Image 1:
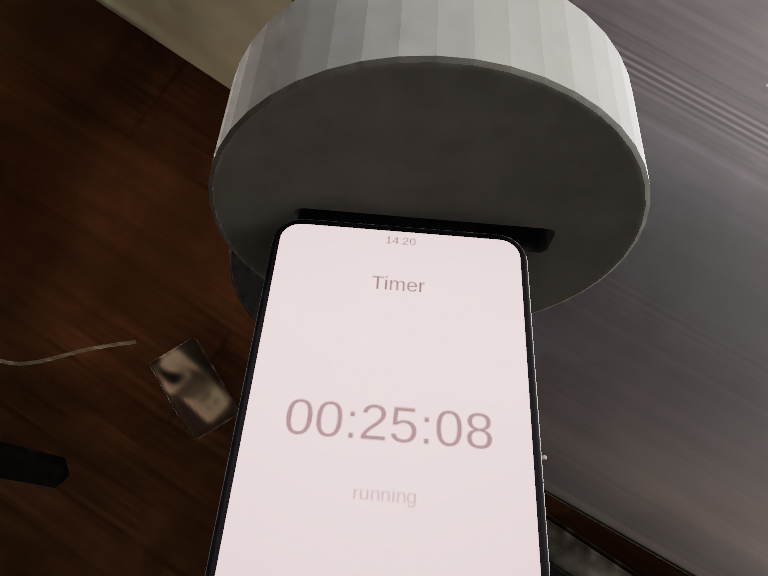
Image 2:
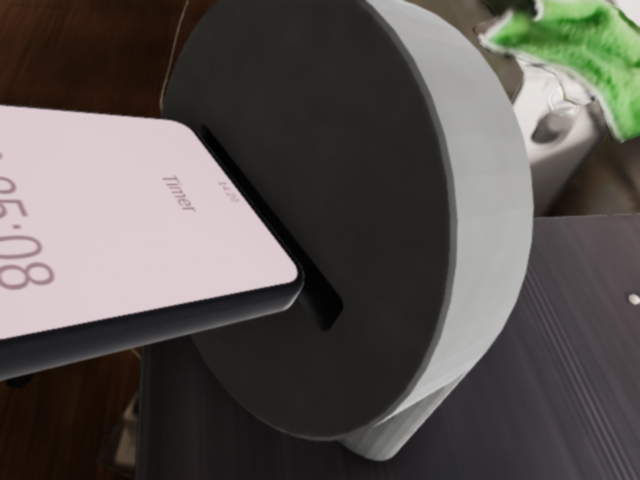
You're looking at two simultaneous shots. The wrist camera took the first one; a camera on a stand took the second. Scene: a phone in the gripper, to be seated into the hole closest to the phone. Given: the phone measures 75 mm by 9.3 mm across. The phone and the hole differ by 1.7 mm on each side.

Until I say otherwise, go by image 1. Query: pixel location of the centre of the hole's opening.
[423, 231]
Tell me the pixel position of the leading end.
[400, 233]
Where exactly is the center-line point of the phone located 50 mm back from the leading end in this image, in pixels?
[391, 383]
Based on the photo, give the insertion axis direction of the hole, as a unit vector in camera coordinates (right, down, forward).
[0.06, -0.86, 0.51]
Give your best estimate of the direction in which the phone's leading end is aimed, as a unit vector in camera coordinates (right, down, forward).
[0.06, -0.83, 0.55]
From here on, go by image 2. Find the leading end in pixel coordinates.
[241, 203]
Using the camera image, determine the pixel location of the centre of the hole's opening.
[257, 217]
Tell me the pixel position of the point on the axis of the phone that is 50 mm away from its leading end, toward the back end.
[59, 212]
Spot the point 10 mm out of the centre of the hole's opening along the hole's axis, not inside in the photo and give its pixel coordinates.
[228, 221]
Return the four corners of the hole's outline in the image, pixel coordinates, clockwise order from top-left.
[202, 120], [346, 304], [325, 335], [191, 153]
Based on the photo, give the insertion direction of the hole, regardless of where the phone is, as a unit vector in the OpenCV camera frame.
[0.72, -0.13, 0.68]
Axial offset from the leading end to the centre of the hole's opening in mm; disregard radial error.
1 mm
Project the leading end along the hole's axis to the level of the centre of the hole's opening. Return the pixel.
[245, 203]
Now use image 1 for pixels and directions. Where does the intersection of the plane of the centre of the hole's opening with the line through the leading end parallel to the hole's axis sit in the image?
[400, 230]
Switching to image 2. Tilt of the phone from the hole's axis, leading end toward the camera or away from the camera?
away
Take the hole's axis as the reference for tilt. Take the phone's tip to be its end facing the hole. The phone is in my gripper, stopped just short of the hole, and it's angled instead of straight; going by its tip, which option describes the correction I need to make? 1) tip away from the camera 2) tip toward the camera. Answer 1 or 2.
2
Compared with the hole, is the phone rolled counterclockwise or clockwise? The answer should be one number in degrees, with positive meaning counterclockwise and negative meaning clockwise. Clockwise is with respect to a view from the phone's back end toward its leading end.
1
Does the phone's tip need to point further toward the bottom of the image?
No
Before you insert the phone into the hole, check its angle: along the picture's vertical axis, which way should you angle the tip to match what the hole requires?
Up
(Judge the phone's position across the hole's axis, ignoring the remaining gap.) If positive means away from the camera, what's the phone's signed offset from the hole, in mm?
+5 mm
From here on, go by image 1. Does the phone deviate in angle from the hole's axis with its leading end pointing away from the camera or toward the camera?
away
